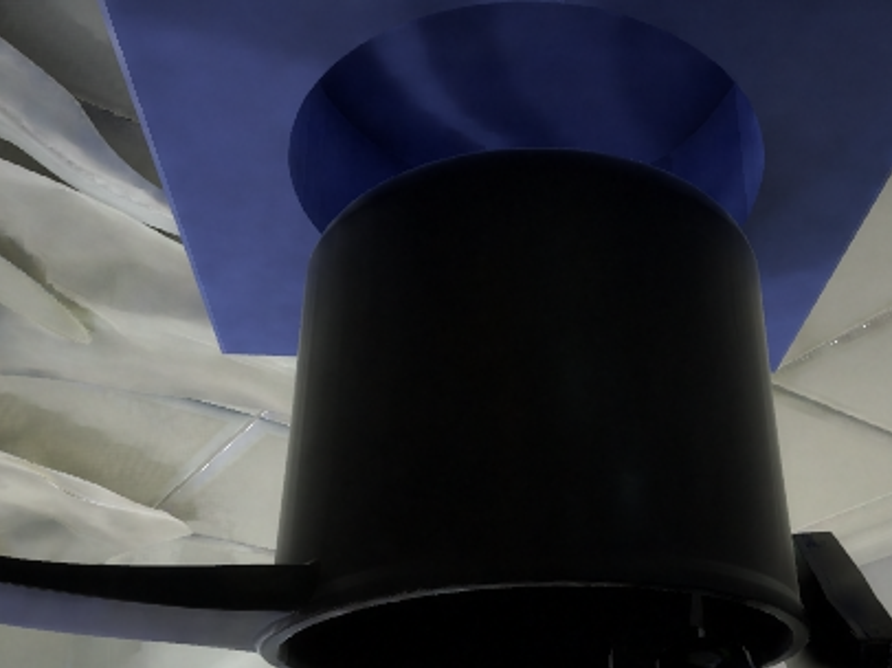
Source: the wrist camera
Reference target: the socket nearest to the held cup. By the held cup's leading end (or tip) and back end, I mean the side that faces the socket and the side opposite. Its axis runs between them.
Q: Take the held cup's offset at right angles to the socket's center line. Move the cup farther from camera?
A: No

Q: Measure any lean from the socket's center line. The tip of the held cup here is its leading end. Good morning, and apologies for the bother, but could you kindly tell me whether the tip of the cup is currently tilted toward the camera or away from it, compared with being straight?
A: Toward
